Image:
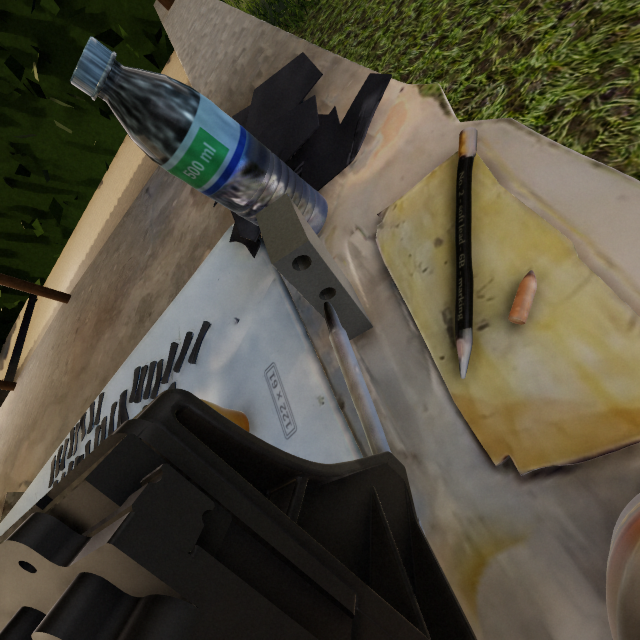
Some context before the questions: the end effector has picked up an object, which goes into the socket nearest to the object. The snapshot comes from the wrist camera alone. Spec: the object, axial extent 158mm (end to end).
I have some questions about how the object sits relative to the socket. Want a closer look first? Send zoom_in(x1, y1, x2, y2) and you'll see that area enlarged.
zoom_in(270, 260, 370, 360)
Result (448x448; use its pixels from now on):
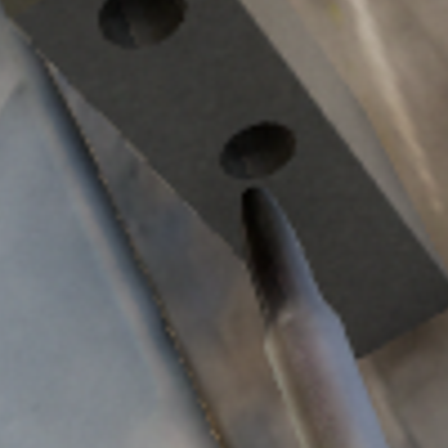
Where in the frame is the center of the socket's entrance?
(258, 152)
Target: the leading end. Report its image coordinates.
(253, 192)
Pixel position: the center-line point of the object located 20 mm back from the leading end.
(296, 312)
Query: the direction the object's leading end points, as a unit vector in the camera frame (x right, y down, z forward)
[-0.26, -0.80, 0.54]
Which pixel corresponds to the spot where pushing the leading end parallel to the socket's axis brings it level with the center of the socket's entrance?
(234, 149)
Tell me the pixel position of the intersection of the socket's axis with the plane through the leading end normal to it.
(277, 194)
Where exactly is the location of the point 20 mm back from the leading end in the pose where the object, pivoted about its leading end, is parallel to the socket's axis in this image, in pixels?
(301, 303)
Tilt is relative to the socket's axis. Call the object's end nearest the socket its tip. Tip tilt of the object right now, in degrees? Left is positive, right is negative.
-3°
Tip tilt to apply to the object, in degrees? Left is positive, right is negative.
+3°
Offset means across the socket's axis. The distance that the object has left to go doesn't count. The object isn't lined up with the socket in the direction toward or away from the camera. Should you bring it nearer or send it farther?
Farther
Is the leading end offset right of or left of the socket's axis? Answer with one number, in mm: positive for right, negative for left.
-2.8
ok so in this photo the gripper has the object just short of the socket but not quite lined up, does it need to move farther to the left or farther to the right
farther to the right
